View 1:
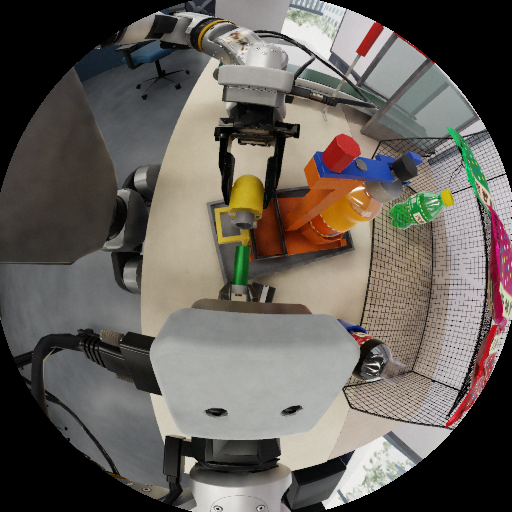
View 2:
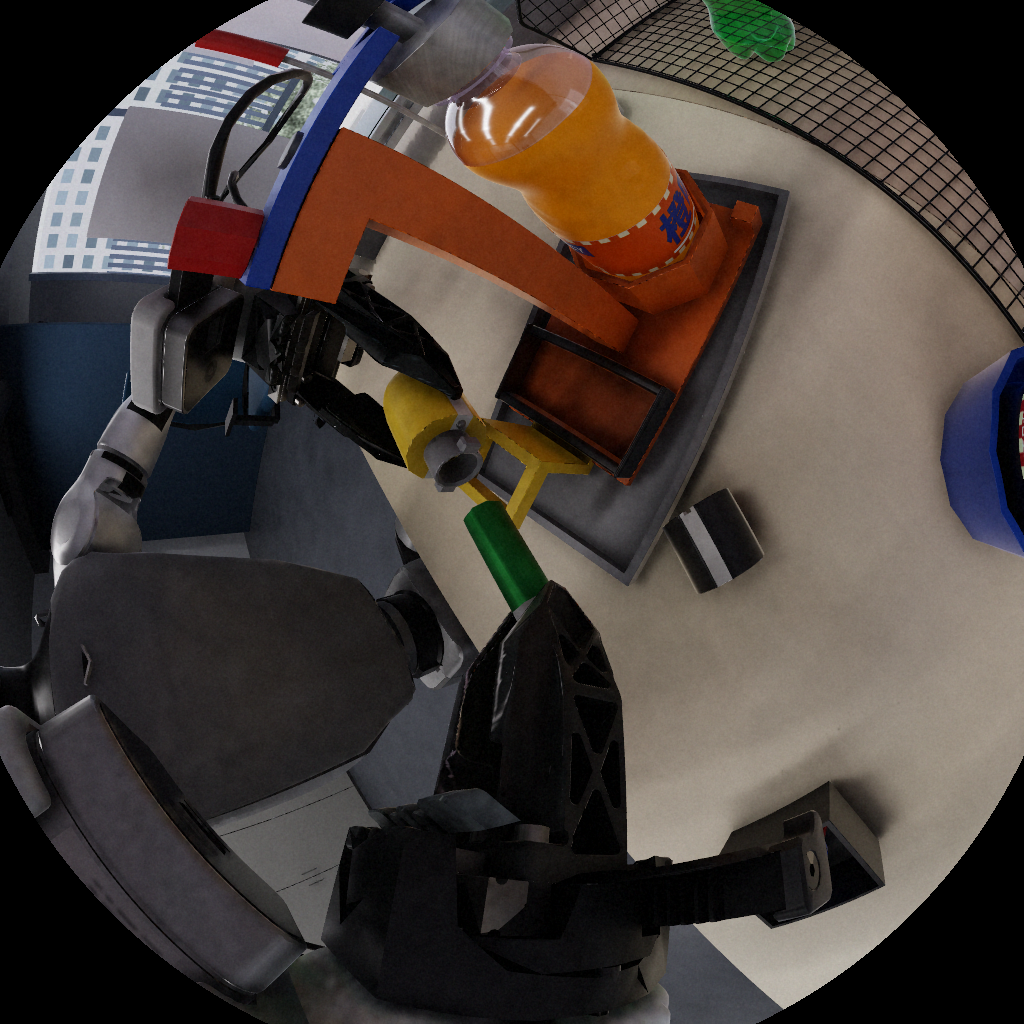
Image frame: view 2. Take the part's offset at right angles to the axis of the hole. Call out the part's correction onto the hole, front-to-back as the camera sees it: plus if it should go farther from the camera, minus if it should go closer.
+3.1 mm
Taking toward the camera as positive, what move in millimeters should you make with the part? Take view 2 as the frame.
-3.1 mm
